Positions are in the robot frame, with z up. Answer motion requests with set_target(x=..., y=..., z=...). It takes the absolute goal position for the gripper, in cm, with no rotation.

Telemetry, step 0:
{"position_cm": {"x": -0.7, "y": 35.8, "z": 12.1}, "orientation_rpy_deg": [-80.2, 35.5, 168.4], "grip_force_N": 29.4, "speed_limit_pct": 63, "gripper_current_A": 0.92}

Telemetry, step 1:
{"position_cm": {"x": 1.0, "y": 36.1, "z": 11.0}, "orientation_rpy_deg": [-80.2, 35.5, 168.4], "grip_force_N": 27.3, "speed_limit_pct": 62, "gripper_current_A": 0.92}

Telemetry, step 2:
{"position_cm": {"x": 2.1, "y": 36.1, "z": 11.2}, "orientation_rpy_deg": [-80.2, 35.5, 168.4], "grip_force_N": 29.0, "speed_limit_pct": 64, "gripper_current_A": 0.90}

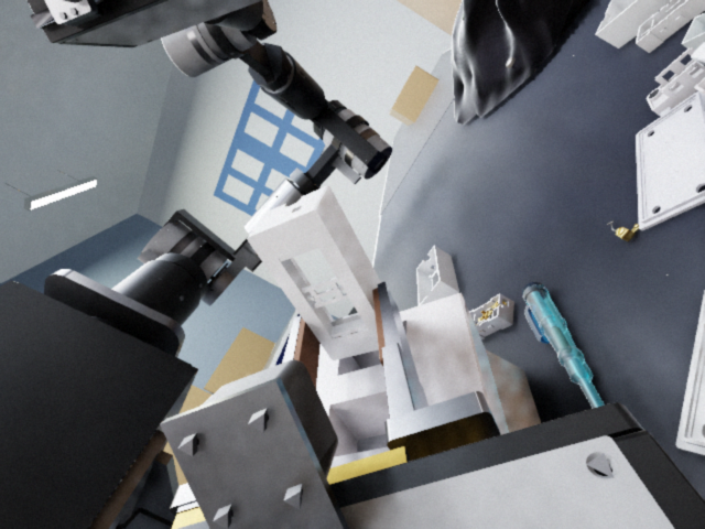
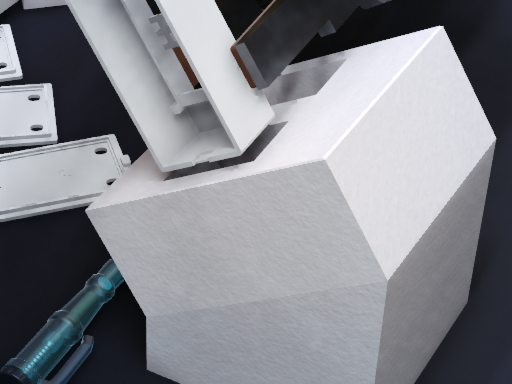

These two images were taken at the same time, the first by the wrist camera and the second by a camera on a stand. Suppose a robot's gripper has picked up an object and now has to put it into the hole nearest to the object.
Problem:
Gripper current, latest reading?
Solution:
0.90 A
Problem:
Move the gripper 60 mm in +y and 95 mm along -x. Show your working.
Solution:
Now at {"x": 2.1, "y": 36.1, "z": 11.2}
Move by {"x": -9.5, "y": 6.0, "z": 0.0}
x: 2.1 - 9.5 = -7.4
y: 36.1 + 6.0 = 42.1
z: 11.2 + 0.0 = 11.2
Answer: set_target(x=-7.4, y=42.1, z=11.2)
